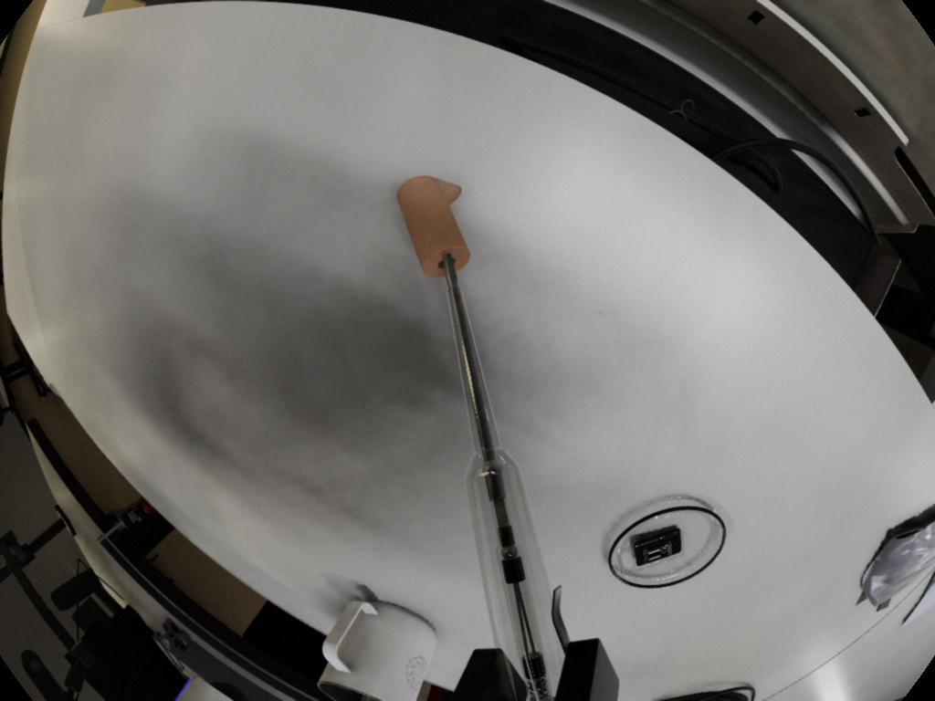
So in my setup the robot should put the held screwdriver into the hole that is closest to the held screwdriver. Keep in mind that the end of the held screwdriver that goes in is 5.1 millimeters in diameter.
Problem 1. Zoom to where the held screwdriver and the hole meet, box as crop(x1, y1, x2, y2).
crop(390, 190, 530, 330)
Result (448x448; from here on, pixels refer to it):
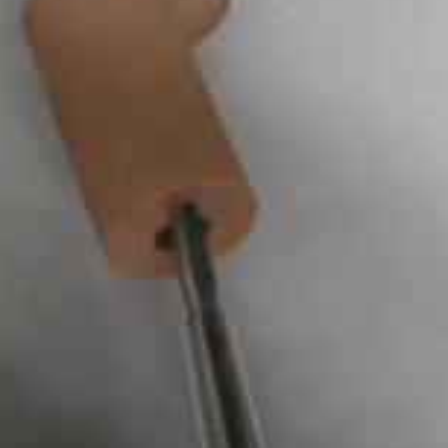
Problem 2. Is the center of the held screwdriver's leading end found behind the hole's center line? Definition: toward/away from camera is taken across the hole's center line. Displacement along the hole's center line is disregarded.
no
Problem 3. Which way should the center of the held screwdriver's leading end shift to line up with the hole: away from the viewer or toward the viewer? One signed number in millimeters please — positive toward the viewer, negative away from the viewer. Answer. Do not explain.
-7.6
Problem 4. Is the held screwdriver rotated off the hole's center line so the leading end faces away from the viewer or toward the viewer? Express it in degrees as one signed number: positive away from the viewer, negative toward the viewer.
+8
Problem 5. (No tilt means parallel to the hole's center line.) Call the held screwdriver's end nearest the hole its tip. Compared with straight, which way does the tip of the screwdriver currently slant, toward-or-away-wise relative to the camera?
Away from the camera
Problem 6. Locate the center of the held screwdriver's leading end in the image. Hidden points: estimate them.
(181, 206)
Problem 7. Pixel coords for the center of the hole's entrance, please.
(182, 233)
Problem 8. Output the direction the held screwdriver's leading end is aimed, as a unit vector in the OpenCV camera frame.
[-0.19, -0.89, 0.41]
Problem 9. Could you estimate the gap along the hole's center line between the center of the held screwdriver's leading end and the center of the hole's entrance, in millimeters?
1.5 mm
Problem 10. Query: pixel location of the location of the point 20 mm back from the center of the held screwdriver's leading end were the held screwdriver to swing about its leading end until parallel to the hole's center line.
(251, 381)
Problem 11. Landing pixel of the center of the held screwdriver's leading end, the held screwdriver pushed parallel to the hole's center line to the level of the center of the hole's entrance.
(176, 194)
